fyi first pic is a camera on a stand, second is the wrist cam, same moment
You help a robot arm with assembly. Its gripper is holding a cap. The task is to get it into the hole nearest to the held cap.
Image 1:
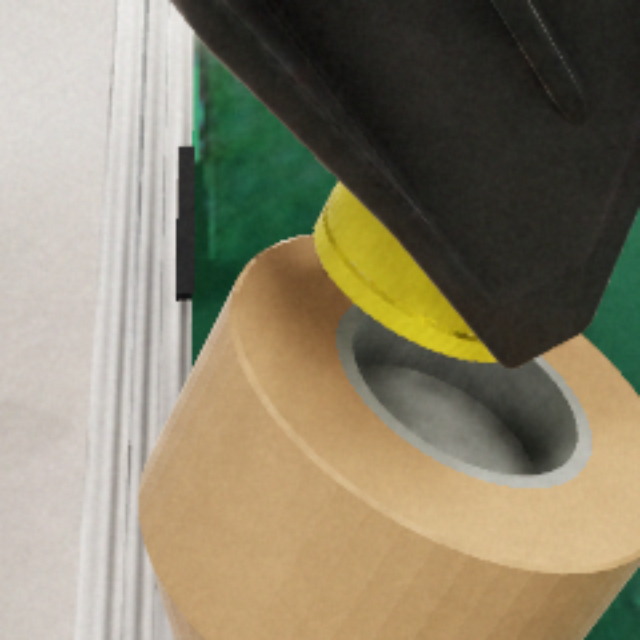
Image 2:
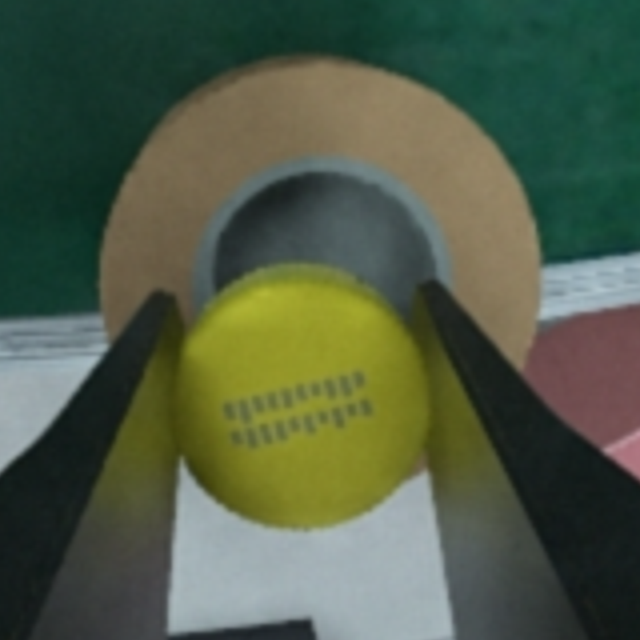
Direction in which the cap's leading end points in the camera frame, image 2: [-0.01, 0.11, 0.99]
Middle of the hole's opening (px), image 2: (323, 286)
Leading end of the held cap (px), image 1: (427, 282)
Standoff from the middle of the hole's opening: 11.1 mm
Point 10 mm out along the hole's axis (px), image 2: (326, 294)
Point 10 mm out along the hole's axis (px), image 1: (503, 331)
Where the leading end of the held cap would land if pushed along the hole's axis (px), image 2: (297, 361)

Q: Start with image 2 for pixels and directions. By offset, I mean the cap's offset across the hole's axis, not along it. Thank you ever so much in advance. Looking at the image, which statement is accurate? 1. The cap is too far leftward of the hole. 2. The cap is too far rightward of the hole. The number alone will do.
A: 1

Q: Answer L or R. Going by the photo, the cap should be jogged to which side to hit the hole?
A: R
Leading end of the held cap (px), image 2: (299, 377)

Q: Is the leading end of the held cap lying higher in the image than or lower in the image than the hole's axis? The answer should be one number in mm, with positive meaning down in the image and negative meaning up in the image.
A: 11.2

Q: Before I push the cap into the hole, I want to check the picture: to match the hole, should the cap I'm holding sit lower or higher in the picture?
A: higher
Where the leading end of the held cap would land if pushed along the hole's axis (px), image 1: (390, 344)
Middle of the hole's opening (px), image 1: (469, 386)
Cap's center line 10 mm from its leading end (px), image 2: (299, 393)

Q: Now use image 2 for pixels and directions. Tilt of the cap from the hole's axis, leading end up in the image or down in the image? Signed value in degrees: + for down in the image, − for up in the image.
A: 0

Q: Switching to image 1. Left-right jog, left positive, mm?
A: -11.8 mm

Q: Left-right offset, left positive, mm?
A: 11.8 mm

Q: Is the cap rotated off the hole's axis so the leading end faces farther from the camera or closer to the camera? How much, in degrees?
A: 1° closer
